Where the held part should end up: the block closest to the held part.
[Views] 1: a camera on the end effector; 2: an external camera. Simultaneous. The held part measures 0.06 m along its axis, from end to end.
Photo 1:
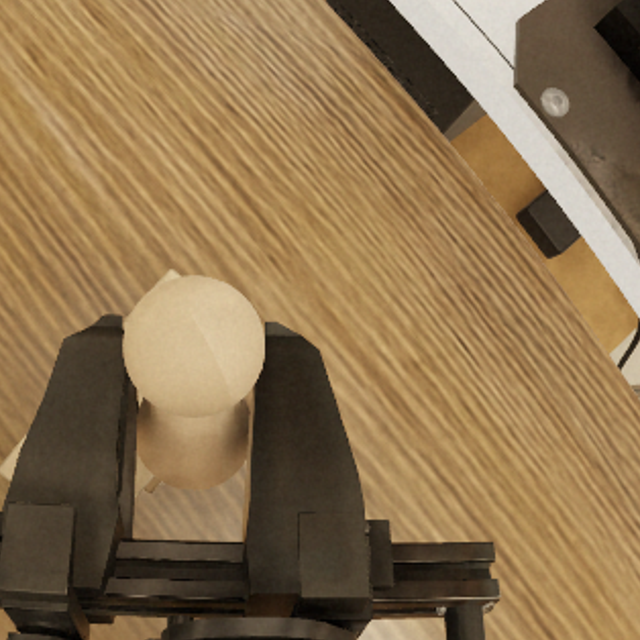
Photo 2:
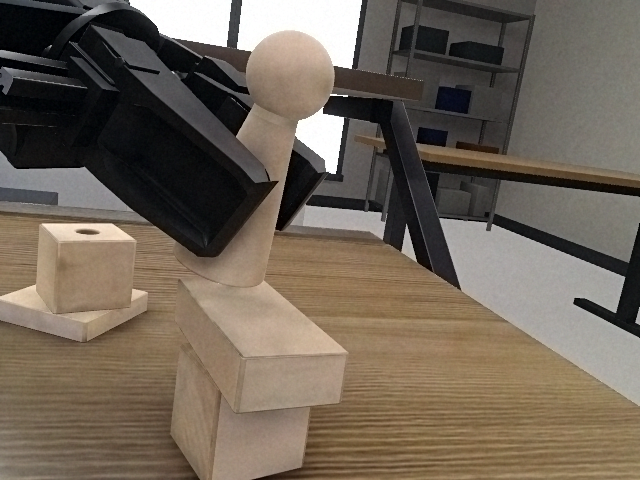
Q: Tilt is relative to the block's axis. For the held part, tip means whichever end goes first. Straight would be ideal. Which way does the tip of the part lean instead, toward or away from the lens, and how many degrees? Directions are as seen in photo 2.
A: Away from the lens, 7°
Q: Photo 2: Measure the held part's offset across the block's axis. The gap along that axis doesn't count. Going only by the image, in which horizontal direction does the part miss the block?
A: Leftward
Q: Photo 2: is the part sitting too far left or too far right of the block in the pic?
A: too far left
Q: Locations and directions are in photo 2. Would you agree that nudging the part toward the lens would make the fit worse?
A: Yes
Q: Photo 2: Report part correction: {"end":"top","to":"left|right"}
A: {"end":"top","to":"left"}
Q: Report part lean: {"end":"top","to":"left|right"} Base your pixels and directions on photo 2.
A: {"end":"top","to":"right"}
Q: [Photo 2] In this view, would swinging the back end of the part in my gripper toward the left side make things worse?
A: No
